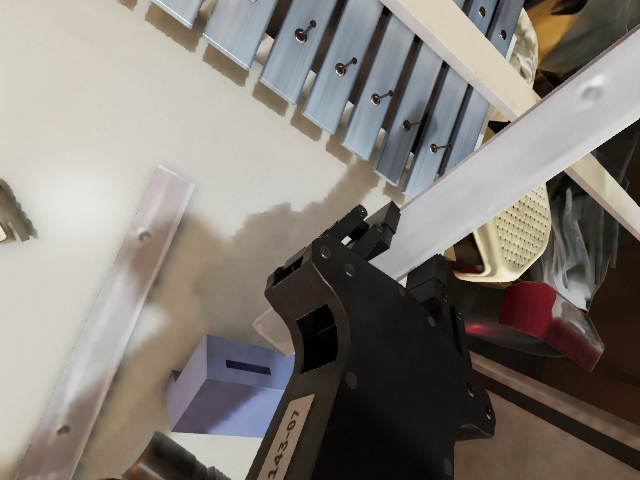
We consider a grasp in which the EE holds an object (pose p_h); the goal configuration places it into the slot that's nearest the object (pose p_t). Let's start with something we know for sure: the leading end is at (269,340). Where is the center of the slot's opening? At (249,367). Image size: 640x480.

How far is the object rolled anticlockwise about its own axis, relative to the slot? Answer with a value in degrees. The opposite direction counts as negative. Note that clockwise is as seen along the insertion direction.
-24.5

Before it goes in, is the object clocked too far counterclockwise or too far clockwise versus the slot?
clockwise

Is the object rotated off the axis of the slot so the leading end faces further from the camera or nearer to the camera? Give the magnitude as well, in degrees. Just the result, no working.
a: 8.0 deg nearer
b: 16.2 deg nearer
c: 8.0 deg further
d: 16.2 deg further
c

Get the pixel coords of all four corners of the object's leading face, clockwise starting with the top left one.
(252,322), (287,352), (285,358), (249,327)

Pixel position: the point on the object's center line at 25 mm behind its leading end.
(295,321)

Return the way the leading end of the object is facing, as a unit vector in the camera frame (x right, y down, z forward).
[-0.70, 0.58, 0.41]

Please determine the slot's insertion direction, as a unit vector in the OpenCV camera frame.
[-0.54, 0.79, 0.28]

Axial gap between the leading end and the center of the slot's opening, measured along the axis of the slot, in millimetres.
25.6 mm

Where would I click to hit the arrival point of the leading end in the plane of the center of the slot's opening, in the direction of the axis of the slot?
(249,368)

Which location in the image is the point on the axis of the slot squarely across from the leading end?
(268,340)
